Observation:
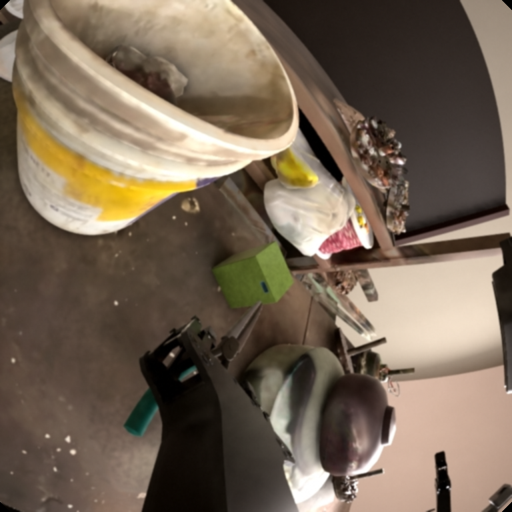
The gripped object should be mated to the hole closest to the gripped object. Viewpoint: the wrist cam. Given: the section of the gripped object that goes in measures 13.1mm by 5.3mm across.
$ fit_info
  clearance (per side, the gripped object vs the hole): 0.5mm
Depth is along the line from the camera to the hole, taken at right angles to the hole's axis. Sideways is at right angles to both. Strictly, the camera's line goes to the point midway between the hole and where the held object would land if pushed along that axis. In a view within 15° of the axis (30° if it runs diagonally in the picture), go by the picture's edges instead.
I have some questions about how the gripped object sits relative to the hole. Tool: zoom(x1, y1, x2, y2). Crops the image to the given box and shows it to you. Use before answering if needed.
zoom(210, 250, 310, 350)
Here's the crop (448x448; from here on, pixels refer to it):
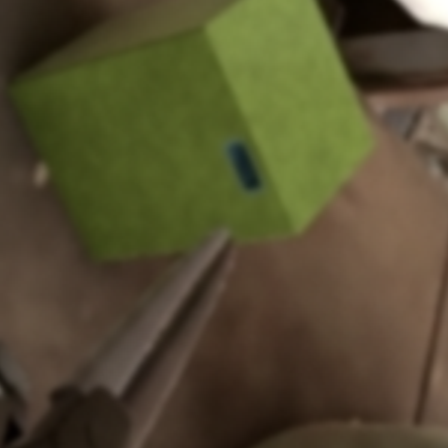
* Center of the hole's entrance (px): (244, 166)
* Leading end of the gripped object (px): (228, 236)
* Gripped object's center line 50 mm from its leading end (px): (153, 342)
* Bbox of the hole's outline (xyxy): [224, 141, 264, 191]
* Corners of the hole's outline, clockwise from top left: (224, 145), (242, 141), (264, 188), (245, 191)
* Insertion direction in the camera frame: [0.51, -0.37, 0.78]
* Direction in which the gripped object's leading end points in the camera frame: [0.32, -0.27, 0.91]
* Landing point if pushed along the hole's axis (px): (279, 182)
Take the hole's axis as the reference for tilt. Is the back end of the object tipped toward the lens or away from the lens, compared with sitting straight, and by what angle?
Toward the lens, 14°
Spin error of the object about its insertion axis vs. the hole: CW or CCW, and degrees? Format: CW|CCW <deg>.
CCW 9
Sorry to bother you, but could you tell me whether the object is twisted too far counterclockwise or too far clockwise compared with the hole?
Counterclockwise
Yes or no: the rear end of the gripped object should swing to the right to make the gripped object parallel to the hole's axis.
No
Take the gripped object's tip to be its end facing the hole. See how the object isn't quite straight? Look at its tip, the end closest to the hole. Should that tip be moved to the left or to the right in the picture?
Right
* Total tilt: 15°
